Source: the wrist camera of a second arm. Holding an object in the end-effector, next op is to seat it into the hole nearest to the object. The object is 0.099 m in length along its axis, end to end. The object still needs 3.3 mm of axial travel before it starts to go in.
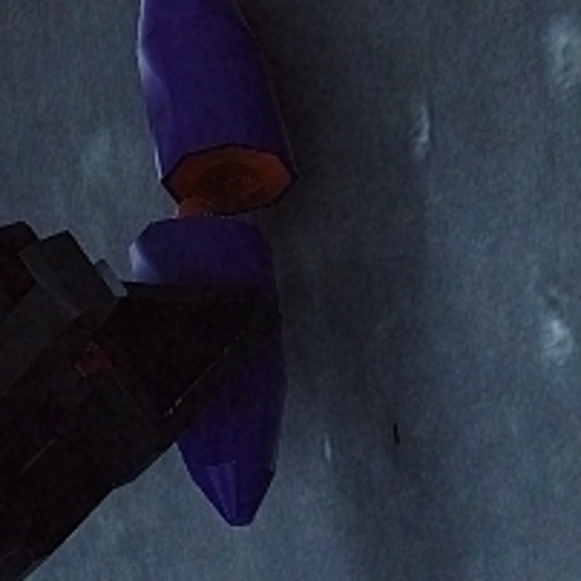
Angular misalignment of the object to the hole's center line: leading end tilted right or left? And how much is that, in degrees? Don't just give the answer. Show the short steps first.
Leading end at [195, 201]
50 mm back along its center line: [217, 359]
If it were straight, that would be at [233, 356]
The difference has a component of 16.4 px left
At about 3.94 px/mm, that's 16.4 / 3.94 = 4.2 mm
Its tail end leans asin(4.2 / 50) = 5° that way, so its leading end points right
Final answer: right, 5 deg
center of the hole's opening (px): [230, 180]
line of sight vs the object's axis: 58 deg
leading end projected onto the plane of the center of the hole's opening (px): [193, 191]
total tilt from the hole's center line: 5 deg
